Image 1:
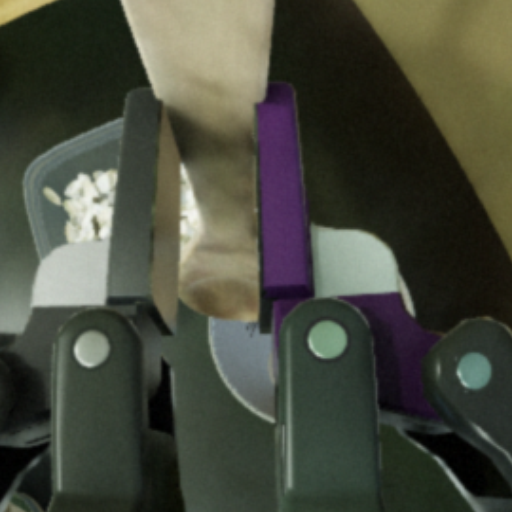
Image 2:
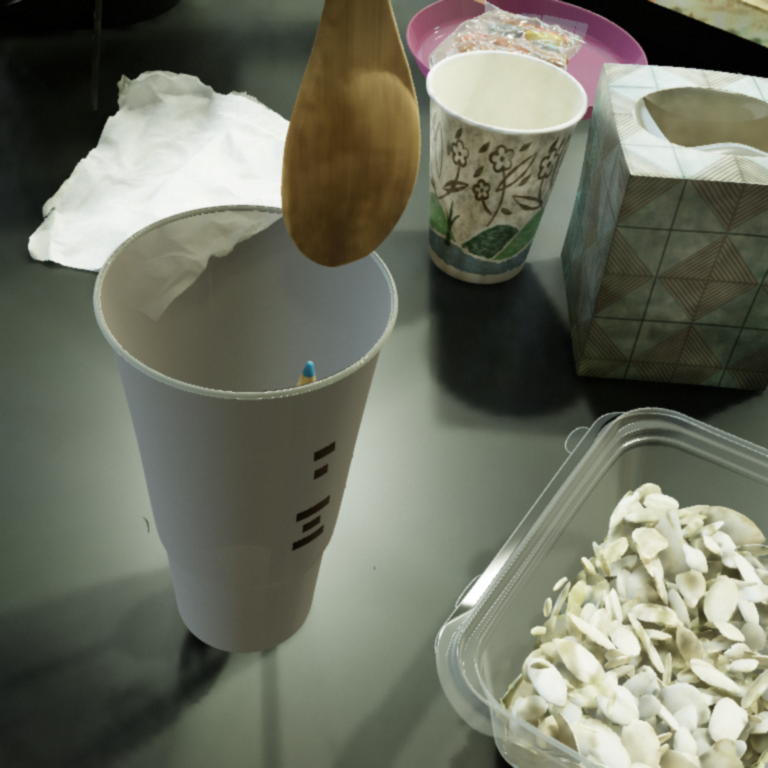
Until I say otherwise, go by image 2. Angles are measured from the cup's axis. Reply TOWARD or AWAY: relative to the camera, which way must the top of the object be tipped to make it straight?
AWAY
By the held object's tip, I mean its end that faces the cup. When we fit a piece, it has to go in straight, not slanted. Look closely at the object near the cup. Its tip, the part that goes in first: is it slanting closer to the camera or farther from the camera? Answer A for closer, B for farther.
B
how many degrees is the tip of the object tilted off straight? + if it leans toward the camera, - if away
-1.6°
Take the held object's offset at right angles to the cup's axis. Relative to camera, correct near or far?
Near
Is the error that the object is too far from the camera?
Yes
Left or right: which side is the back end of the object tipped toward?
Left
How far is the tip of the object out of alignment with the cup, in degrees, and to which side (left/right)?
3.8 degrees, right
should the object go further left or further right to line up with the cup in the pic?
further left
